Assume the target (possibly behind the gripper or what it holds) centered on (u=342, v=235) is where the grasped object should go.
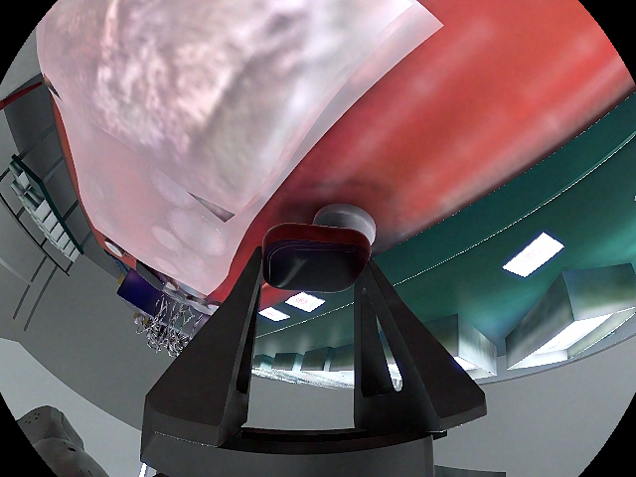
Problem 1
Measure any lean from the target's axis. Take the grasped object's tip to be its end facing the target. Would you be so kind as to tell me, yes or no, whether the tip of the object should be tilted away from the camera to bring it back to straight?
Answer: No
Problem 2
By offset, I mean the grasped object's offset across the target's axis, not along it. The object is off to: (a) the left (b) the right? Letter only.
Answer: a
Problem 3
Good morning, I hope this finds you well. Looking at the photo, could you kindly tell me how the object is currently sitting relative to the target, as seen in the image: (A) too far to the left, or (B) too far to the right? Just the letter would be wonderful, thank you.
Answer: A
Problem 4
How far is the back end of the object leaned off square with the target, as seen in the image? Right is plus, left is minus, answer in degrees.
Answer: 15°
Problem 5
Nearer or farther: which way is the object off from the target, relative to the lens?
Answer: Farther
